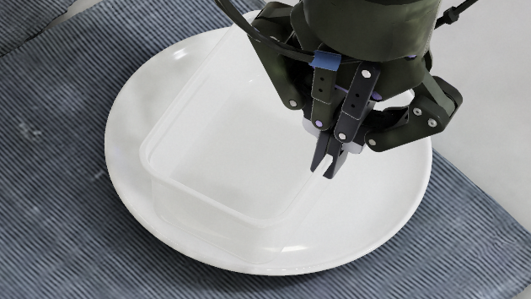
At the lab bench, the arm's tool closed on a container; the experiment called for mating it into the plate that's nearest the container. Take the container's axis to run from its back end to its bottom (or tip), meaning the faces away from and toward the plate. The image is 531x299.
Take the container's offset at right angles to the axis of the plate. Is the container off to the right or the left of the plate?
It's off to the left.

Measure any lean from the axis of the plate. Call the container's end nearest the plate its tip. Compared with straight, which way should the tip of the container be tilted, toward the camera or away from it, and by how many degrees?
Away from the camera, 1.7°

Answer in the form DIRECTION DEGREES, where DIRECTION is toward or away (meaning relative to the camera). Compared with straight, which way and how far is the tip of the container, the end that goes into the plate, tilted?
toward 1.7

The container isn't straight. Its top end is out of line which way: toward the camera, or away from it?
away

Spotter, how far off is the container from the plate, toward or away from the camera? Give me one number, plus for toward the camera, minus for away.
+27.4 mm
